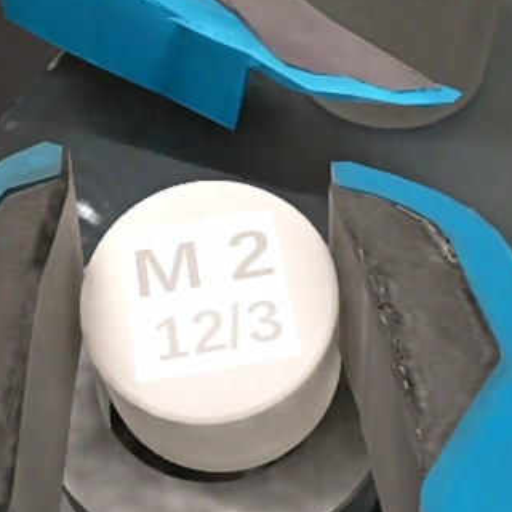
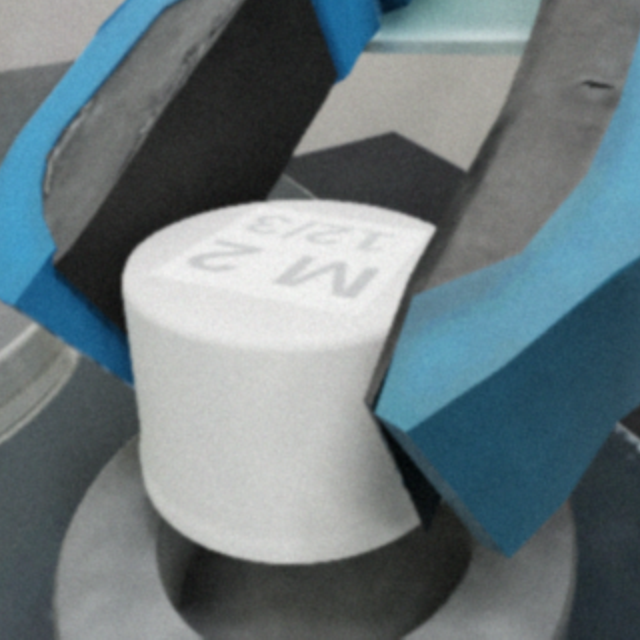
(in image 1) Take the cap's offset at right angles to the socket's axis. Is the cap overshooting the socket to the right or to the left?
right
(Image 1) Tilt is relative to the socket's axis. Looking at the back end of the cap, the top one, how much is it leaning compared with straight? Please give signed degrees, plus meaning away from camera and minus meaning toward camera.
-7°
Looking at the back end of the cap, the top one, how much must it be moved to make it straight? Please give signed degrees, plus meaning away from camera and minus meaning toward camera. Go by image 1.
+7°
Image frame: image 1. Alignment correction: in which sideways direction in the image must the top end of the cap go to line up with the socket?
Right
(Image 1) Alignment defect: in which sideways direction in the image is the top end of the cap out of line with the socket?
Left
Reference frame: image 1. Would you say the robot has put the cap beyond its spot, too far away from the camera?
No
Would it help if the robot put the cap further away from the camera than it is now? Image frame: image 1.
Yes
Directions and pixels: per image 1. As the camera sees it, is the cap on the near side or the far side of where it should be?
the near side
